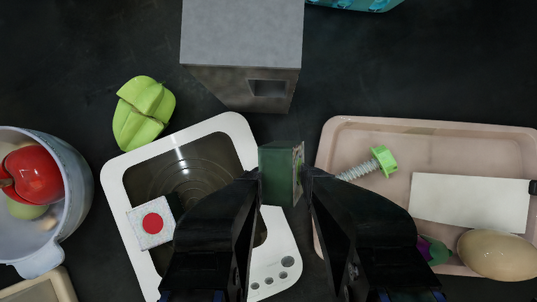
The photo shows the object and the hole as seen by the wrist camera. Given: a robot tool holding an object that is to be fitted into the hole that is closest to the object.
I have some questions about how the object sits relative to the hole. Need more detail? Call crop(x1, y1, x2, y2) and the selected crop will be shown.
crop(170, 60, 370, 260)
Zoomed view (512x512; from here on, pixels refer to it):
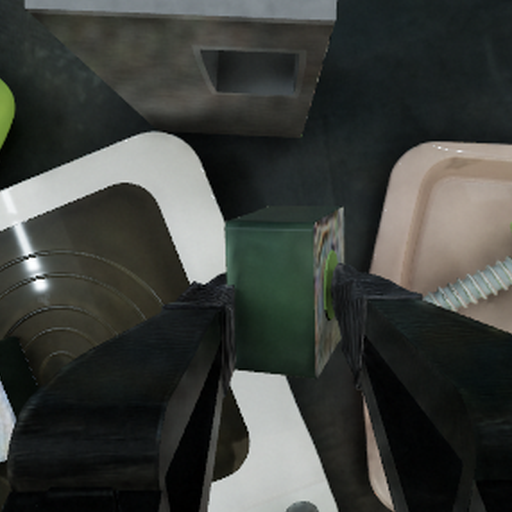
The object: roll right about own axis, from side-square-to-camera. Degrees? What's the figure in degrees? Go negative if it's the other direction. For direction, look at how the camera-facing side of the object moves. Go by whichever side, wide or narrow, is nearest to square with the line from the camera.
-16
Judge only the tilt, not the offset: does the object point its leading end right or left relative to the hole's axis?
left
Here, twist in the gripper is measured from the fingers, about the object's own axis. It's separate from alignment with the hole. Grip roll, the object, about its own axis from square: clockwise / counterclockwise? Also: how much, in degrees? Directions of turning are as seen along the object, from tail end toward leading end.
counterclockwise, 18 degrees
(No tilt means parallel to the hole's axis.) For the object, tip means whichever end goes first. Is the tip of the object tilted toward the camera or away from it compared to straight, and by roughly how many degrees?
Toward the camera, 9°
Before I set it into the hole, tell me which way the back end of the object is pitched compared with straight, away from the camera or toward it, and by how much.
Away from the camera by 9°
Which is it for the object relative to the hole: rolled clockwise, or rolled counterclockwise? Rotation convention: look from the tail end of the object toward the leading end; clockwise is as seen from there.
counterclockwise
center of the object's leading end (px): (289, 213)
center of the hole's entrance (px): (252, 75)
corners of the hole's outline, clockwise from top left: (198, 49), (301, 53), (294, 95), (215, 92)
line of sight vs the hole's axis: 74 degrees
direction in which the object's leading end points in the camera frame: [-0.03, -0.99, -0.15]
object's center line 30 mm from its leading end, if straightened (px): (283, 327)
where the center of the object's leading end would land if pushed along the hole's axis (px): (296, 77)
